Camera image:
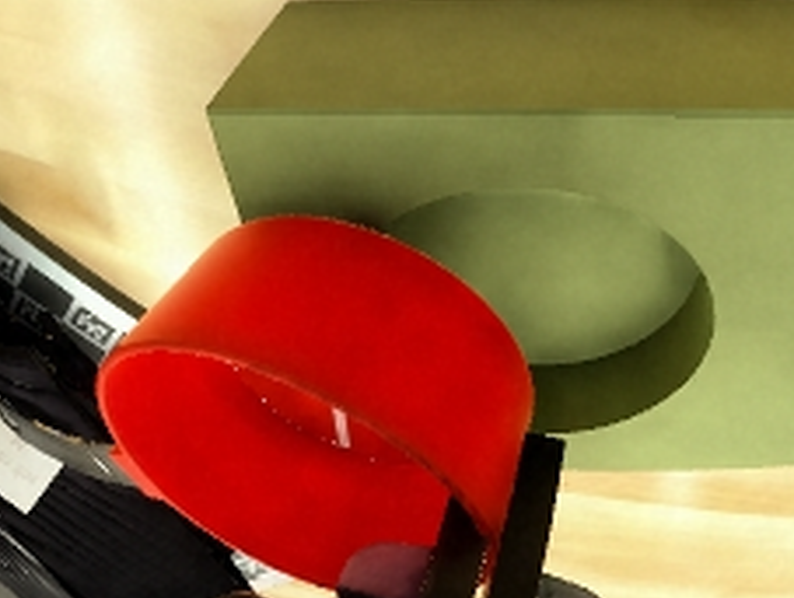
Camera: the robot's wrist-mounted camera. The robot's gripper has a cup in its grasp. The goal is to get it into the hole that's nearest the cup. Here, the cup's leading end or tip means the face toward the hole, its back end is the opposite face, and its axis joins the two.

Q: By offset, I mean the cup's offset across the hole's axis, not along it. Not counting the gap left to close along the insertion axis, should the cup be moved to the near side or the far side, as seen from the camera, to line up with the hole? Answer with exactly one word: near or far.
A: near
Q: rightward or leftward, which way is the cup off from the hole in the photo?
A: leftward
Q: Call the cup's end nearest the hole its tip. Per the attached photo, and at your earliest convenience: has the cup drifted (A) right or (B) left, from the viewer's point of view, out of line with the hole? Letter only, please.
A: B
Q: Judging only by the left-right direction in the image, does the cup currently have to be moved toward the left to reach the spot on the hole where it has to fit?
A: No
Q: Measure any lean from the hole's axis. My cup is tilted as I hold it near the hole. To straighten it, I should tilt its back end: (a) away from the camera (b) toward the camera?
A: a
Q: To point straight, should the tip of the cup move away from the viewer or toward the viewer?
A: toward
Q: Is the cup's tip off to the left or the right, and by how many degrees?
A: The right, 9°
